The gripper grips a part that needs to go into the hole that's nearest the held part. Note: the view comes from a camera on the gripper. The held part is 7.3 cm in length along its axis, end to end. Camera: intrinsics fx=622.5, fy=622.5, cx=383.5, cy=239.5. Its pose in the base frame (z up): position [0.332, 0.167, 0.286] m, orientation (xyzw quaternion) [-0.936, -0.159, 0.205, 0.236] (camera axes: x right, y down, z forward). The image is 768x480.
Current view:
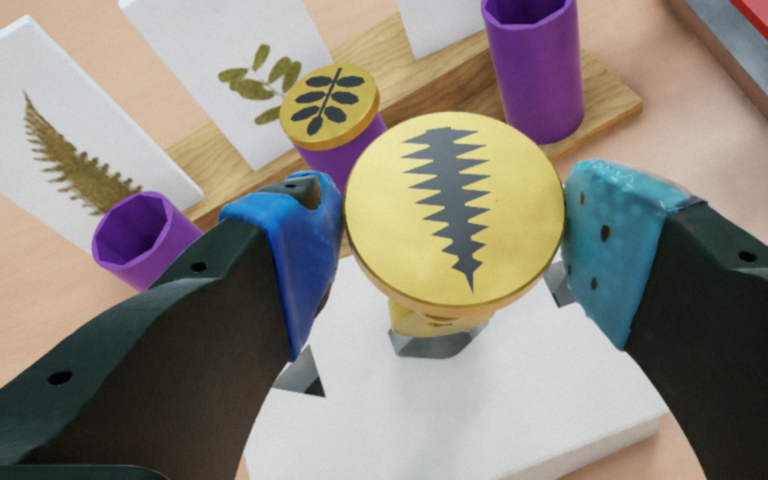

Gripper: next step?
It's lined up and straight, so guide it straight in.

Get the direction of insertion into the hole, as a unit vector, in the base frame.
[-0.31, 0.00, -0.95]

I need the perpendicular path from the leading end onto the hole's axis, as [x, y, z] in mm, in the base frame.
[0.0, 0.0, 0.0]

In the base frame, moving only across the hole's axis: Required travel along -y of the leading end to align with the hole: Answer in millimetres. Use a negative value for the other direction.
0.0

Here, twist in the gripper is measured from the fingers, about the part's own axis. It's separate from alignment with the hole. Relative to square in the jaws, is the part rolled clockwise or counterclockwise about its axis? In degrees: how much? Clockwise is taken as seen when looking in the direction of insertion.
7.7° counterclockwise

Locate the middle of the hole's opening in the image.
[438, 327]

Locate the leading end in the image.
[439, 322]

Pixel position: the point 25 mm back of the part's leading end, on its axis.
[443, 292]

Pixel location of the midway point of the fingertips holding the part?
[450, 188]

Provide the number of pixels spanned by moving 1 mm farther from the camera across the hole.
3.3

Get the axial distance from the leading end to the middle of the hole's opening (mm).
4.1

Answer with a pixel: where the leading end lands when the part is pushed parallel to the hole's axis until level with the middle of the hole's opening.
[438, 327]

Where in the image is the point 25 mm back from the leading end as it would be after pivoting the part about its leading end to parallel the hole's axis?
[444, 292]

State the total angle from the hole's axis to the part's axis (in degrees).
1.0
